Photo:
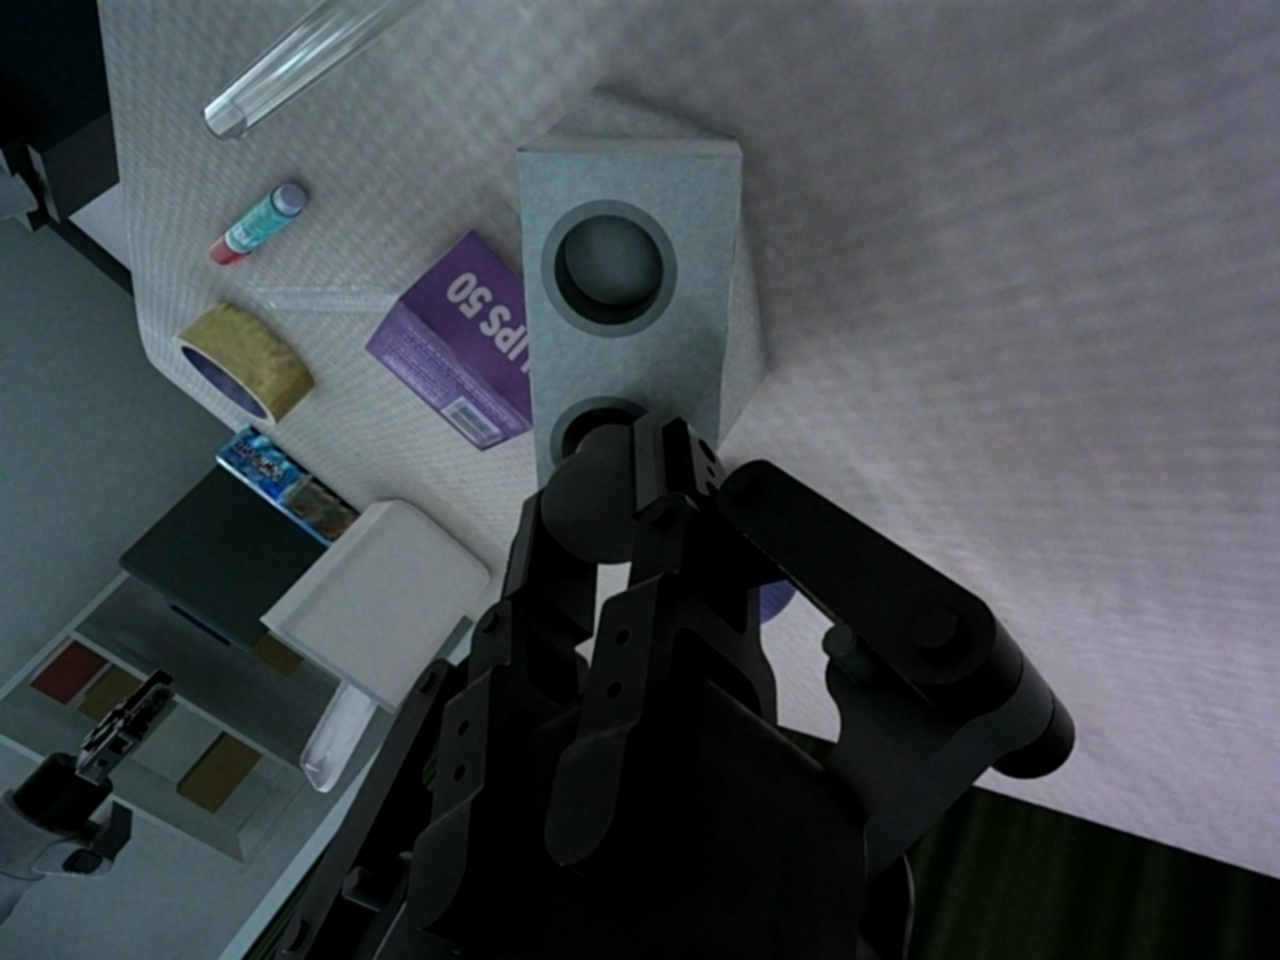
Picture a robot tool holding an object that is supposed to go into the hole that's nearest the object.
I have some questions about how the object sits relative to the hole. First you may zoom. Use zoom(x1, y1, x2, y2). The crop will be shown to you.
zoom(530, 390, 710, 570)
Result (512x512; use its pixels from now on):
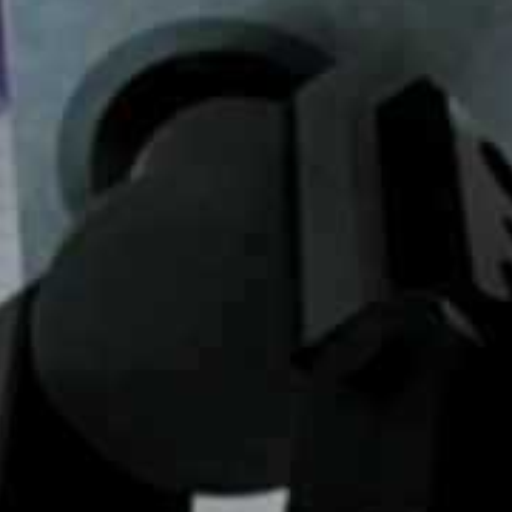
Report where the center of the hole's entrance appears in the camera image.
(224, 172)
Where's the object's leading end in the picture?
(246, 194)
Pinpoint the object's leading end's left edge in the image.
(135, 170)
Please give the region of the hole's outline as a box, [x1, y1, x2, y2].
[89, 50, 359, 287]
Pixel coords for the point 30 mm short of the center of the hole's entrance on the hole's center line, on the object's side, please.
(186, 347)
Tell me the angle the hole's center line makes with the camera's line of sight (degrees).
30
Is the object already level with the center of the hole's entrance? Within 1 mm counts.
no
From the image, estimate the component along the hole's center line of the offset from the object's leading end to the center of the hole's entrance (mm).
3.0
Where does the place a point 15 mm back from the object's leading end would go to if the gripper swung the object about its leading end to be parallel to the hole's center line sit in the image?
(229, 277)
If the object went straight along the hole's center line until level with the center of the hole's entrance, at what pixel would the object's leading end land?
(249, 178)
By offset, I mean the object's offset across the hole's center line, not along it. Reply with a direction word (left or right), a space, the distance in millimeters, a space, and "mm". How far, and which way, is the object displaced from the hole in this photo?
right 2.4 mm
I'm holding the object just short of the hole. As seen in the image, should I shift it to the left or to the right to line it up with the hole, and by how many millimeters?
To the left, 2.4 mm
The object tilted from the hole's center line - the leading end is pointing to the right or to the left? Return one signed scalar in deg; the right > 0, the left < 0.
0
